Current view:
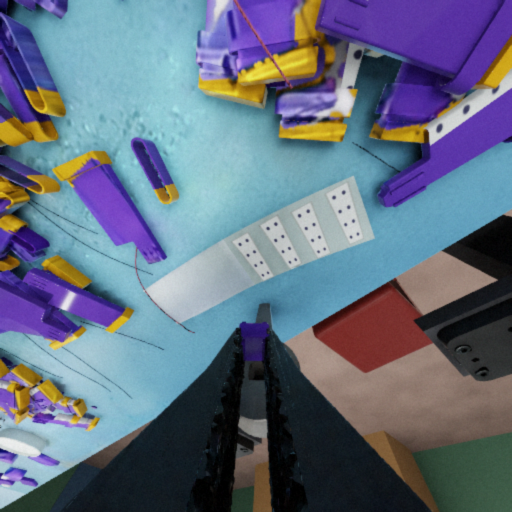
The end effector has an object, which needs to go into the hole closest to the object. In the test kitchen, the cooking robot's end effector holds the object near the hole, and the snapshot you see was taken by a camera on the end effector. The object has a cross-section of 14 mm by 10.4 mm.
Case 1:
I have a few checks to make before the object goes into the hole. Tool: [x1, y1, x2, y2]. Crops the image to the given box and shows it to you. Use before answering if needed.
[180, 270, 340, 430]
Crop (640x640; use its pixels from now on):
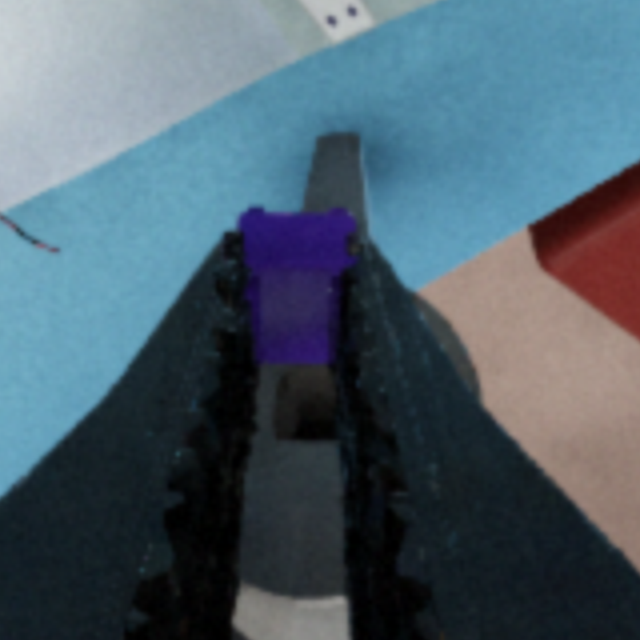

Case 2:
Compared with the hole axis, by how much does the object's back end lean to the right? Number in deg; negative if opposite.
+7

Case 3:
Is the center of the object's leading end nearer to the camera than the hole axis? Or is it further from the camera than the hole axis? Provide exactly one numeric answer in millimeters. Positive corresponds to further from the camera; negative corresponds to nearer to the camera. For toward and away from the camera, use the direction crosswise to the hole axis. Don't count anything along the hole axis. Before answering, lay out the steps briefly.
Leading end at (296, 337), hole at (320, 403)
Gap along the axis ≈ 26.2 mm
Pushed straight in, it lands at (326, 450)
Its miss has a component of 47.2 px nearer to the camera
Scale that way ≈ 6.58 px/mm
Offset = 47.2 / 6.58 = 7.2 mm
Final answer: -7.2

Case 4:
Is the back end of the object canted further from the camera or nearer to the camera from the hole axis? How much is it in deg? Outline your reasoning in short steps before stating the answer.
If it were straight, the object would be seen about 37° from end-on
It's seen about 25° from end-on
Its back end leans 37 - 25 = 12° nearer to the camera, so its leading end points further from the camera
Final answer: 12° nearer
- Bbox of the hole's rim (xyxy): [270, 367, 367, 441]
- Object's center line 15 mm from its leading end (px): (296, 278)
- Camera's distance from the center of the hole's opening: 13.7 cm
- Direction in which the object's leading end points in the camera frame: [0.00, 0.80, 0.59]
